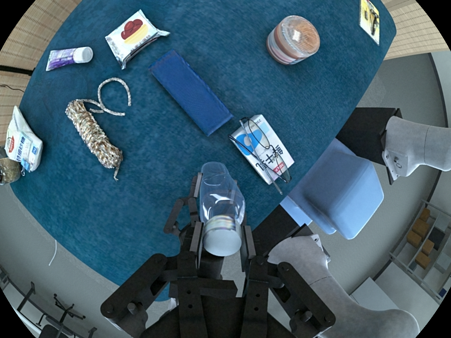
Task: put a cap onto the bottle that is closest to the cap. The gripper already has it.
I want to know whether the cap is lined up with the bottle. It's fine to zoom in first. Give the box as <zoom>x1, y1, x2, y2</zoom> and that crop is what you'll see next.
<zoom>170, 150, 270, 250</zoom>
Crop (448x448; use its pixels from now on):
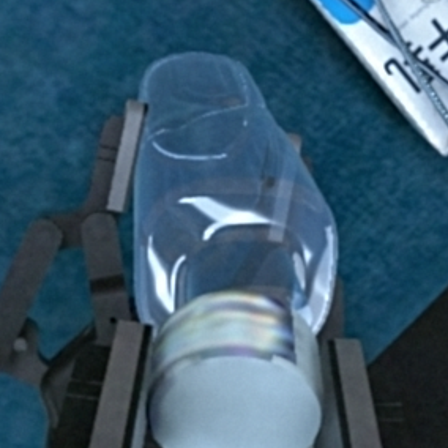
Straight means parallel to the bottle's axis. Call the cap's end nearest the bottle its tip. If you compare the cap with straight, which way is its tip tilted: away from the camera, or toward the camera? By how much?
Toward the camera, 5 degrees
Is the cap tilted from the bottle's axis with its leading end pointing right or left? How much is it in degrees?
Right, 8°
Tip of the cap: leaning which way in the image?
Right
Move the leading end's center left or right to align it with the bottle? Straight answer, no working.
Right
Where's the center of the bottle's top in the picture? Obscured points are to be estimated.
(252, 340)
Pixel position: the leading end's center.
(235, 357)
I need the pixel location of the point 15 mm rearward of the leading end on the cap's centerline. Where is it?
(235, 409)
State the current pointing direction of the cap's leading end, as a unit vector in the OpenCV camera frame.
[-0.01, -0.37, 0.93]
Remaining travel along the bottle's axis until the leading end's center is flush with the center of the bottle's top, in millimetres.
5.6 mm
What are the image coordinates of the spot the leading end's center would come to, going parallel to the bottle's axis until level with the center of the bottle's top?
(232, 342)
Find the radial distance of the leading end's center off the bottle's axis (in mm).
4.2 mm
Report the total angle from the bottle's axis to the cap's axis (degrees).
9°
